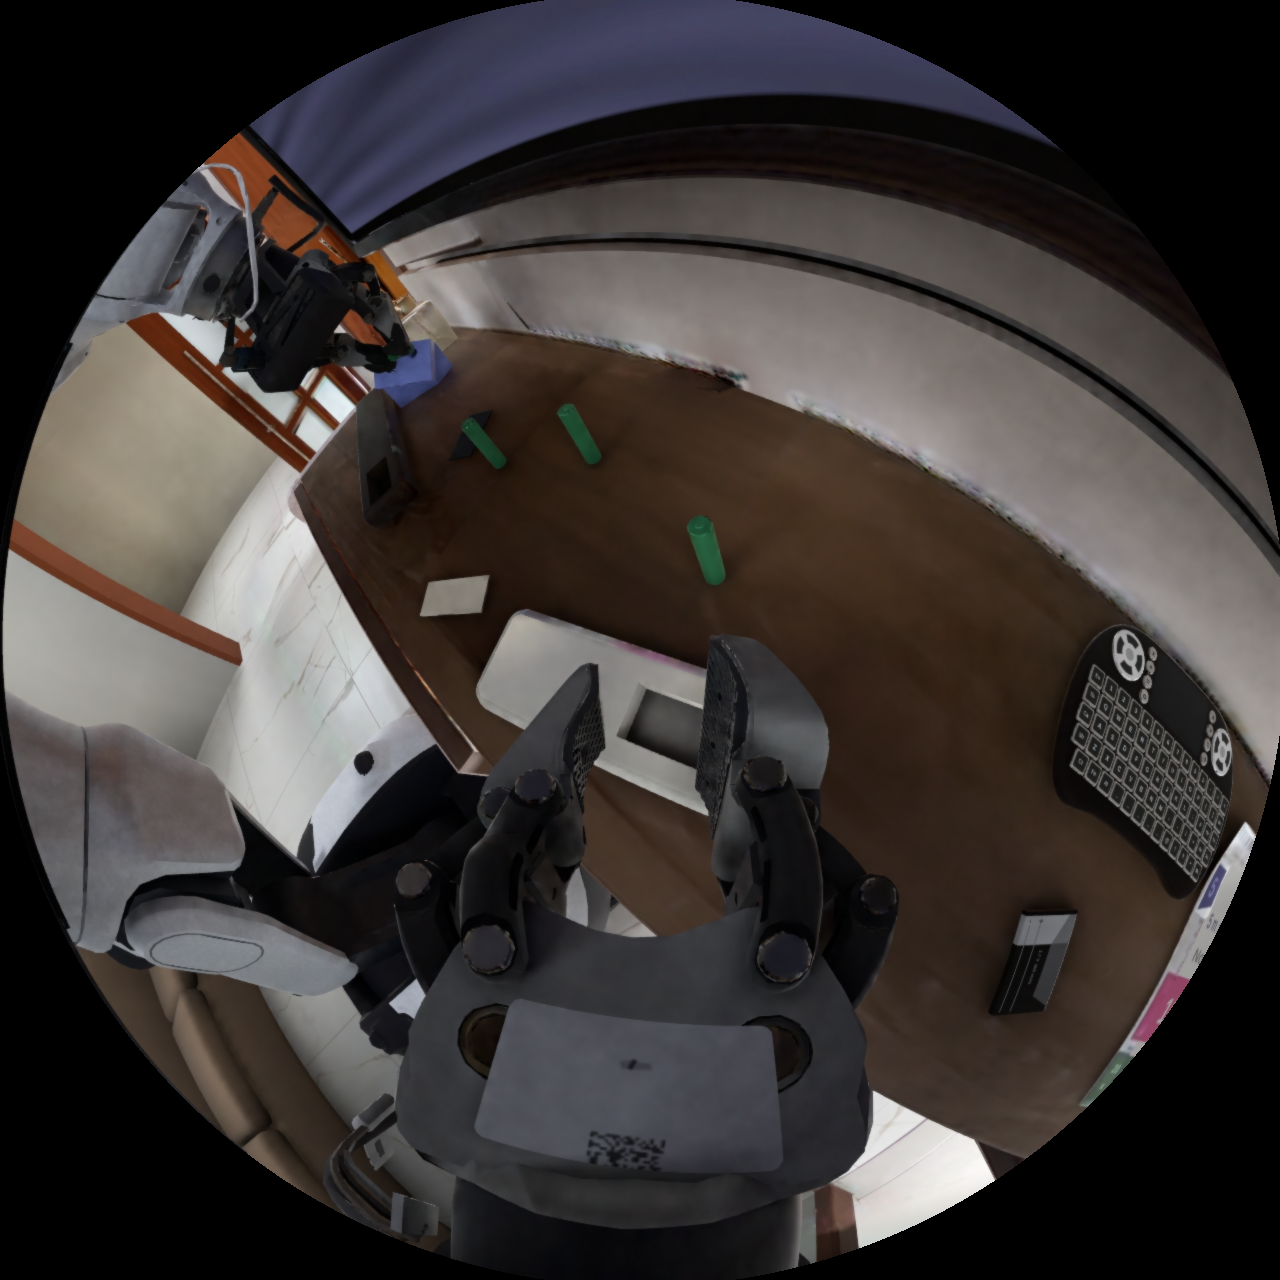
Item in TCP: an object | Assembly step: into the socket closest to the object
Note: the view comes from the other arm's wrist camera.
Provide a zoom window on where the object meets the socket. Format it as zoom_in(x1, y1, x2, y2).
zoom_in(350, 300, 450, 400)
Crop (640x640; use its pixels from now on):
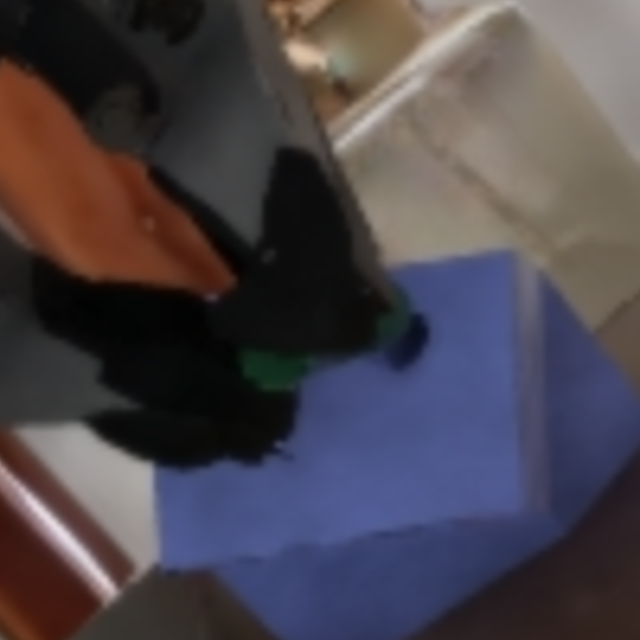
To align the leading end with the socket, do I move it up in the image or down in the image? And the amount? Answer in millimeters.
down, 1.5 mm
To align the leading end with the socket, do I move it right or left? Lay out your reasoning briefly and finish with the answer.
Leading end at [379, 313], socket at [392, 337]
Gap along the axis ≈ 27.7 mm
Pushed straight in, it lands at [408, 324]
Its miss has a component of 17.0 px right
Scale that way ≈ 6.69 px/mm
Offset = 17.0 / 6.69 = 2.5 mm
So: left
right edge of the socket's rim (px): [429, 330]
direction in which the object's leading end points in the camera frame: [-0.16, -0.67, 0.72]
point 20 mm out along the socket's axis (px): [371, 329]
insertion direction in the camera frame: [-0.32, -0.54, 0.78]
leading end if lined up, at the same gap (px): [362, 326]
